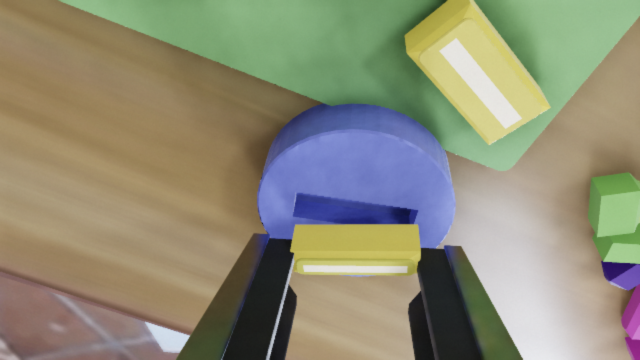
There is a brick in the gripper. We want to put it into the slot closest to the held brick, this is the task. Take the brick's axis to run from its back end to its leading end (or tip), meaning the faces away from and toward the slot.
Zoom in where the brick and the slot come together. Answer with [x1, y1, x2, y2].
[250, 110, 490, 350]
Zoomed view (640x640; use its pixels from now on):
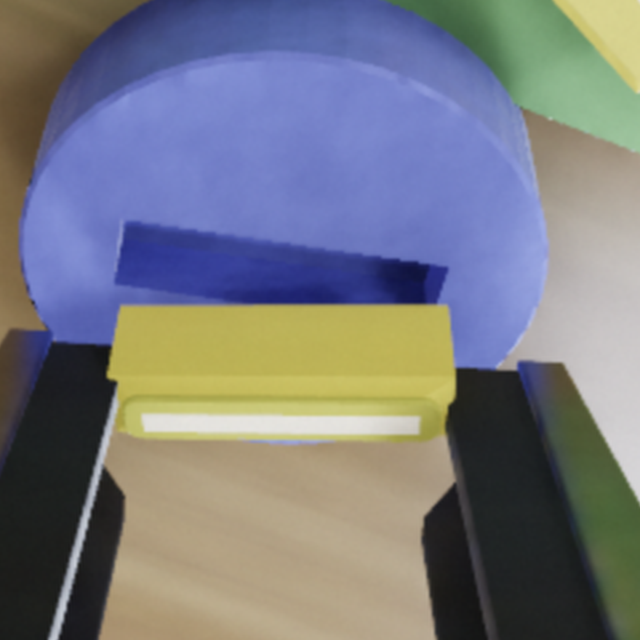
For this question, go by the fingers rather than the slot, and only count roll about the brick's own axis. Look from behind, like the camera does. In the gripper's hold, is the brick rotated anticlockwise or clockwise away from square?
It's rotated anticlockwise by 5 degrees.
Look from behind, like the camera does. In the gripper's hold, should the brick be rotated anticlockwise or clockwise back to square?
It should be rotated clockwise by 5 degrees.
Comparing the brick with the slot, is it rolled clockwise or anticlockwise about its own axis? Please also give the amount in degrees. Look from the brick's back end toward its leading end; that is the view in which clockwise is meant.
12° anticlockwise
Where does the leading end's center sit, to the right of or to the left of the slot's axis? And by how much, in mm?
1 mm right
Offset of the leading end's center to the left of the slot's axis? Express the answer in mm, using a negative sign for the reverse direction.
-1
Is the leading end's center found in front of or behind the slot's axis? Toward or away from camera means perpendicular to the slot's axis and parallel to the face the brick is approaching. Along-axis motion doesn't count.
Behind
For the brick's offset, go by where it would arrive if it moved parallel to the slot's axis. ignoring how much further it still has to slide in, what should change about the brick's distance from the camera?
make it closer
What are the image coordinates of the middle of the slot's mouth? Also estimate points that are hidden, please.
[278, 275]
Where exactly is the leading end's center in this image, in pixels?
[283, 334]
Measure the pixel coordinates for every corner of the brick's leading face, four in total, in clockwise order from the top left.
[120, 305], [448, 305], [445, 362], [129, 361]
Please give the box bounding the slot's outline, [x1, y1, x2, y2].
[113, 219, 449, 329]
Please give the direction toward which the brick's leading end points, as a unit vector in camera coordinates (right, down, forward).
[0.09, -0.62, 0.78]
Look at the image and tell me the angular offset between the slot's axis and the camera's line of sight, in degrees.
43
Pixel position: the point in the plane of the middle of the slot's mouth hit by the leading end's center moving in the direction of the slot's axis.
[285, 291]
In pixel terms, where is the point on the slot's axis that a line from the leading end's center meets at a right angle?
[276, 318]
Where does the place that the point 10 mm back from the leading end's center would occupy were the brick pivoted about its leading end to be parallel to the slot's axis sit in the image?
[280, 411]
